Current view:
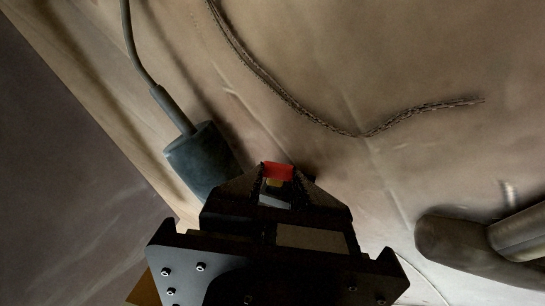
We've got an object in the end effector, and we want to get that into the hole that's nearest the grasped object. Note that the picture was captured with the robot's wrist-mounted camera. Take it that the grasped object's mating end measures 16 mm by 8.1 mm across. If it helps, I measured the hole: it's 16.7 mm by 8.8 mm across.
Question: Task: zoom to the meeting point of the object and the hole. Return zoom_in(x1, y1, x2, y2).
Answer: zoom_in(230, 130, 330, 230)
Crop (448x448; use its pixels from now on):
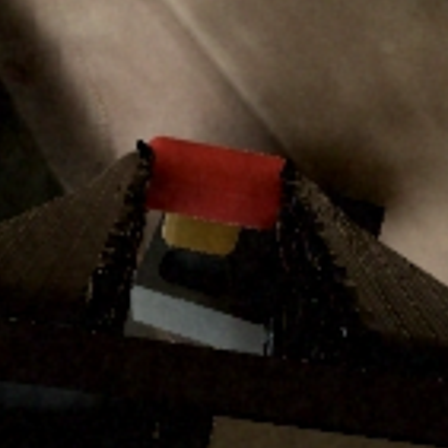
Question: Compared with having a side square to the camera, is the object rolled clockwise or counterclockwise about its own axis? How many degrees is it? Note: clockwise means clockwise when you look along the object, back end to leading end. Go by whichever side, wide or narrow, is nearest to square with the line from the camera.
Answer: Counterclockwise, 5°
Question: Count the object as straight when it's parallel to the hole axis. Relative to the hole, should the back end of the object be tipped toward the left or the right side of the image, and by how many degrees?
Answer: Toward the left side, 6 degrees
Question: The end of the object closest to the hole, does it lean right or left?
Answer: It leans left.
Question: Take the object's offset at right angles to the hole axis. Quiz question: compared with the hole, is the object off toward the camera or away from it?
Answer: Away from it
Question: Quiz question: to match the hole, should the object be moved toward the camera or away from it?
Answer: Toward it
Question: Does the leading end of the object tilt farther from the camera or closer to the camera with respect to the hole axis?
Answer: Farther
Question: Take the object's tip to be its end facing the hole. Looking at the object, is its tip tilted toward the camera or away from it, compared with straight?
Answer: away
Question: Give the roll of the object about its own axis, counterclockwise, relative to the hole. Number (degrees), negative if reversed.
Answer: 12
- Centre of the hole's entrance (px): (195, 272)
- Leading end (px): (198, 239)
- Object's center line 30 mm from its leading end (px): (216, 165)
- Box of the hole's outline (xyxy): [158, 249, 233, 295]
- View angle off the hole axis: 31°
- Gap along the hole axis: 11 mm
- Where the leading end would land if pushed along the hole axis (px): (197, 264)
